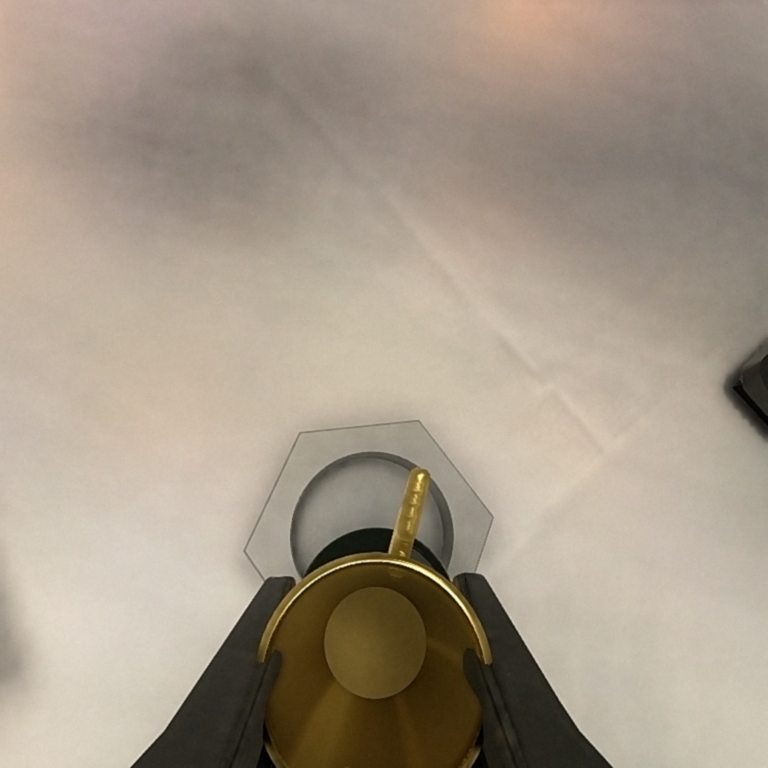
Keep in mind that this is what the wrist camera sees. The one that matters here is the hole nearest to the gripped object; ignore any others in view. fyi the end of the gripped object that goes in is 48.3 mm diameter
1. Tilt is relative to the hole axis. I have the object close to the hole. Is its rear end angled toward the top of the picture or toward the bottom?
Top
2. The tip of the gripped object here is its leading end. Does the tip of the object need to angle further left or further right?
Further left
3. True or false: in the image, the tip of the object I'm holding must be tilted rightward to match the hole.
False
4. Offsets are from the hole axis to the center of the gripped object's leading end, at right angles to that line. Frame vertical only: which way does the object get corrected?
Toward the top
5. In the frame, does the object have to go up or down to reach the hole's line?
It has to go up in the frame.
